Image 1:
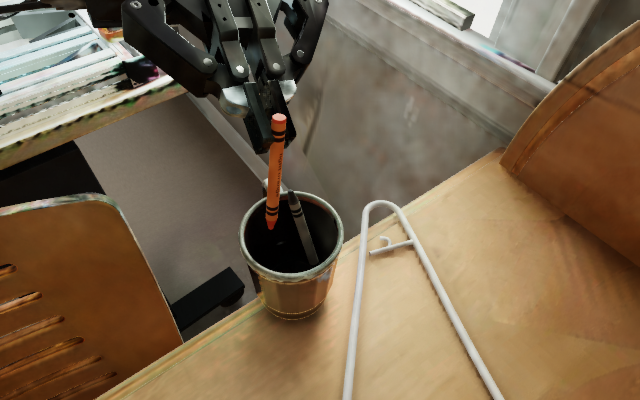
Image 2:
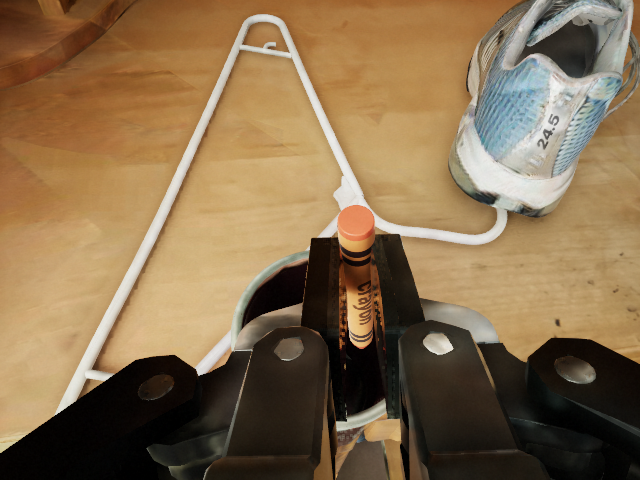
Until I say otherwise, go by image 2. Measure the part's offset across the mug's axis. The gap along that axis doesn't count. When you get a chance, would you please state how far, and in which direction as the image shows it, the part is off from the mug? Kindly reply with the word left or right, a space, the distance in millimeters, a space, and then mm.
right 14 mm
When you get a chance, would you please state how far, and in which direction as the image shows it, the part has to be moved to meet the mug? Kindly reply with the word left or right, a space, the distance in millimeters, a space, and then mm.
left 14 mm
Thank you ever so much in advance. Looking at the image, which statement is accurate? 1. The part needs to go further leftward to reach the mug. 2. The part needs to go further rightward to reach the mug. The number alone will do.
1
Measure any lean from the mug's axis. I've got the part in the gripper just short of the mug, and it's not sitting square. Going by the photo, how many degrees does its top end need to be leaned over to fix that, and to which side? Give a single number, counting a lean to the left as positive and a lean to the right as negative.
-7.2°
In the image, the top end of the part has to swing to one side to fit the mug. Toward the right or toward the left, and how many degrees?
Toward the right, 7.2°
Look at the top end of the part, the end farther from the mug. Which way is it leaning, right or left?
Left
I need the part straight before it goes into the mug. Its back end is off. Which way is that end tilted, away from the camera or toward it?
Toward the camera.
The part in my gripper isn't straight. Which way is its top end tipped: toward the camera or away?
Toward the camera.
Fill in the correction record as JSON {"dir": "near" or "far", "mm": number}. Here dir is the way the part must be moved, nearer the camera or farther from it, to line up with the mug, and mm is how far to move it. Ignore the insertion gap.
{"dir": "far", "mm": 3}
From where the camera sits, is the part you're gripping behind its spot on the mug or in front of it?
In front
